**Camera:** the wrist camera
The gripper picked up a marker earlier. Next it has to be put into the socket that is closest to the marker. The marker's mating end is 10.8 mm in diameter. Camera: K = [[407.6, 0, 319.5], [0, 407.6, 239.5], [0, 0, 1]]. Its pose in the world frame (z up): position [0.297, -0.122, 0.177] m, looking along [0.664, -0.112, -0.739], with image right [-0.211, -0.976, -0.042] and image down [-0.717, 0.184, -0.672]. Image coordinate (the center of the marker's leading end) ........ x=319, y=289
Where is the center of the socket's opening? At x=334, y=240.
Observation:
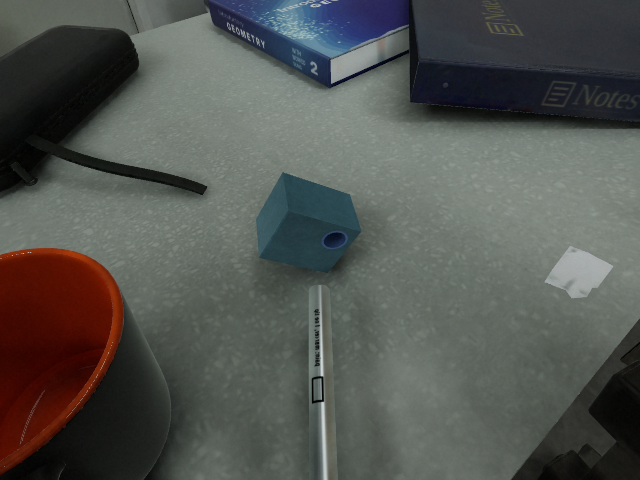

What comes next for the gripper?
Swing the marker's back end 8° to the right, pivoting on its leading end. Shift the marker 14 mm to the right and 3 mm away from the viewer. Then guide it straight in.
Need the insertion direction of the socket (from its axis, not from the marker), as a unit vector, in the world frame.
[1.00, -0.05, 0.00]
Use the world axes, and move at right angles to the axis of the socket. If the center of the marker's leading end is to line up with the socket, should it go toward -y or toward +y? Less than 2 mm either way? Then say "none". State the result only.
-y
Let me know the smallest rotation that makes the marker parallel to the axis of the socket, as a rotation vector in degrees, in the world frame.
[0, 1, 8]
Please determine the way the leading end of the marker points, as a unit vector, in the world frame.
[0.98, -0.19, 0.01]
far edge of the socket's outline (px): x=336, y=247
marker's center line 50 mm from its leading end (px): x=321, y=386
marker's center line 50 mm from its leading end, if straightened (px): x=337, y=384
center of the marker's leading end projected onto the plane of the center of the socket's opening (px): x=310, y=241
